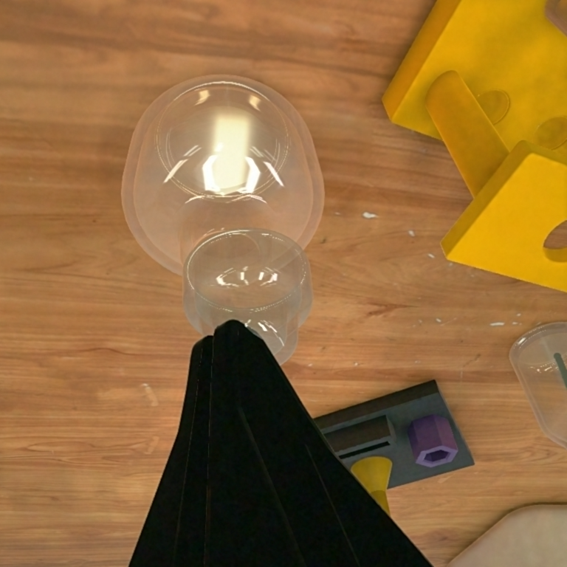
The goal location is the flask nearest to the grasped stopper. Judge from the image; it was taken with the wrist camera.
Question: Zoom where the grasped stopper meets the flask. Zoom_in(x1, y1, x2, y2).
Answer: zoom_in(140, 120, 370, 350)
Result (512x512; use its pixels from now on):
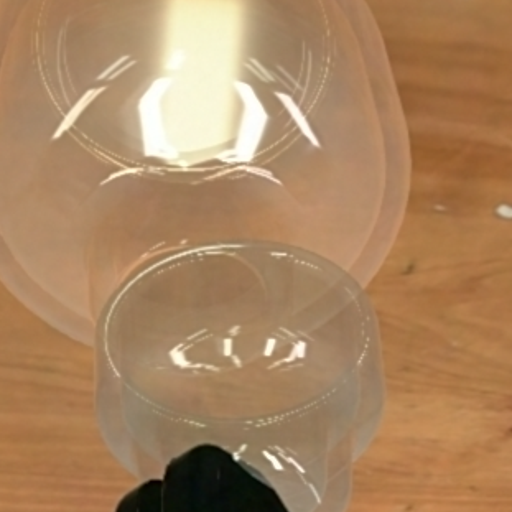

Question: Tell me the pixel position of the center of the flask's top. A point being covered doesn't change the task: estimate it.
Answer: [192, 312]

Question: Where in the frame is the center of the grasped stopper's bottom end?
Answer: [237, 339]

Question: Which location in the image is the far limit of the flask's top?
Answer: [196, 380]

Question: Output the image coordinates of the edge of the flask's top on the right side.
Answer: [291, 308]

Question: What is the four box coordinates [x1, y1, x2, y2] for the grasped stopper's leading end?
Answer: [94, 235, 378, 427]

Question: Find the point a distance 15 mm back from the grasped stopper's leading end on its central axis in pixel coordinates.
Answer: [242, 423]

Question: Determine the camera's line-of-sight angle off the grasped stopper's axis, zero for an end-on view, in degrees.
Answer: 47

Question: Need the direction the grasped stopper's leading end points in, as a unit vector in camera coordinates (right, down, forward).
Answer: [-0.09, -0.75, 0.66]

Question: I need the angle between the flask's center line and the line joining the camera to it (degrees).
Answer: 43

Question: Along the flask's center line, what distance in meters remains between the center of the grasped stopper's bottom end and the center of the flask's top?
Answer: 0.0145 m

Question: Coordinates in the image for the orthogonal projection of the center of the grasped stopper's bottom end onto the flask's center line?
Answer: [194, 382]

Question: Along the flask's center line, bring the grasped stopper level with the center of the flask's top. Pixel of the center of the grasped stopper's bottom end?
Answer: [233, 269]

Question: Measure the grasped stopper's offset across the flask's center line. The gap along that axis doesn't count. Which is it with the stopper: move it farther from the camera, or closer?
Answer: Move it farther from the camera, 8.2 mm.

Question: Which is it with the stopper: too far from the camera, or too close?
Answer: Too close to the camera, 8.2 mm.

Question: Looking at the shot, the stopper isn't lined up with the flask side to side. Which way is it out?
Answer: Right

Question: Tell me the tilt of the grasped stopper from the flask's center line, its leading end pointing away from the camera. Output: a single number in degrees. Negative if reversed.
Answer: -3

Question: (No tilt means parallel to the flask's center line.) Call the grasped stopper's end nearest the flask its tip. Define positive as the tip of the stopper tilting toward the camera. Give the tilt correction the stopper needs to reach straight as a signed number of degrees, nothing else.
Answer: -3
